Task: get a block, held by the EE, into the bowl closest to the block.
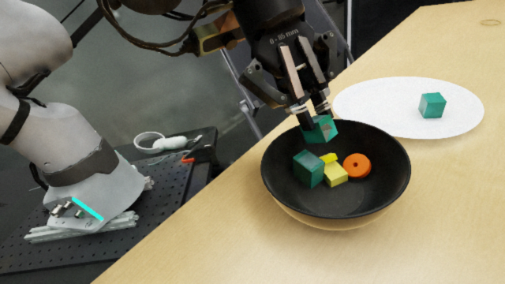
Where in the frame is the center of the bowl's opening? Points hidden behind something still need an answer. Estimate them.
(326, 157)

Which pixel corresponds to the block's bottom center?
(322, 138)

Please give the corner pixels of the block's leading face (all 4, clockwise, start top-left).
(306, 143), (318, 135), (339, 133), (327, 143)

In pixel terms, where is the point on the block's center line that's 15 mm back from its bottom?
(318, 128)

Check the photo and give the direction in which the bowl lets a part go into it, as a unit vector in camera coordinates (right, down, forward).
[0.25, 0.77, 0.59]

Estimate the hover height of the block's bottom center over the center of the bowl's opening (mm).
11

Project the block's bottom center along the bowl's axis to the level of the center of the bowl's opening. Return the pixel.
(322, 145)

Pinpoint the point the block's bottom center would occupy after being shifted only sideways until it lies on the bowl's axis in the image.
(326, 150)

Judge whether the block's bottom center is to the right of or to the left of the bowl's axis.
left

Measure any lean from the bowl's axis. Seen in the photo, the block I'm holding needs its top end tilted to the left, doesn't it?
No

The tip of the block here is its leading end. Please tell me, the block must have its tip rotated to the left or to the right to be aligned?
To the left.

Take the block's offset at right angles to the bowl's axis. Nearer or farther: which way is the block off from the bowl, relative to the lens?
Farther

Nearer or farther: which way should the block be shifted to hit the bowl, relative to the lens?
Nearer

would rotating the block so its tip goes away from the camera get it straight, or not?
yes

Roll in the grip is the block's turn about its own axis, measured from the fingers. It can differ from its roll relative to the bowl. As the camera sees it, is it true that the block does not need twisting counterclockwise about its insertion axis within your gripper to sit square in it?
Yes

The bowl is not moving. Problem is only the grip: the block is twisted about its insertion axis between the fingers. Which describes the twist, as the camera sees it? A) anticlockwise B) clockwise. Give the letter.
A
